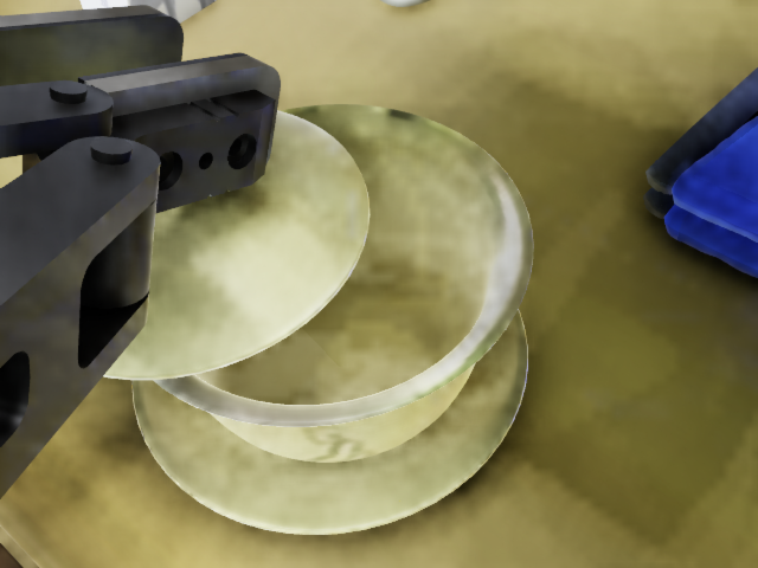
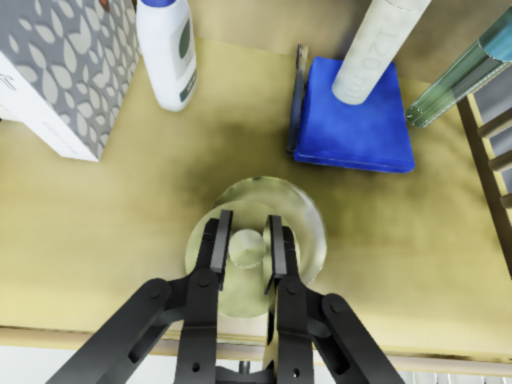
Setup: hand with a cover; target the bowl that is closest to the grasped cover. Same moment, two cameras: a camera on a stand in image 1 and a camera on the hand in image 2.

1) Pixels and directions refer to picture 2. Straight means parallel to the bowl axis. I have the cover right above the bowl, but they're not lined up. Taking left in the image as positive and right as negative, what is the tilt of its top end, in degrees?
2.4°
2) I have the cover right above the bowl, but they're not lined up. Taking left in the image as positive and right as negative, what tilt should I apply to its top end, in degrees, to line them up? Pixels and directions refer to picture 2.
-2.4°
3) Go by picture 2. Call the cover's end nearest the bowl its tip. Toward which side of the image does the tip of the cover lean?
Right
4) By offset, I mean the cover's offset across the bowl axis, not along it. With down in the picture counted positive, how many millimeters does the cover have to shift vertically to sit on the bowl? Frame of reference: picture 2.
-18 mm
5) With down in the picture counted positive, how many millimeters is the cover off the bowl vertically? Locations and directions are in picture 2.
18 mm
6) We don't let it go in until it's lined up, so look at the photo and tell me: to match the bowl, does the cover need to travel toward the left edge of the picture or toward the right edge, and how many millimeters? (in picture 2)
Toward the right edge, 18 mm
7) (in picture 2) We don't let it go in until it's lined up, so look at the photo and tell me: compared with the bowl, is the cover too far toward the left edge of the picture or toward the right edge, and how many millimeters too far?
Toward the left edge, 18 mm
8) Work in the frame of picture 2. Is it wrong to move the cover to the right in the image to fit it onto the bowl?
No
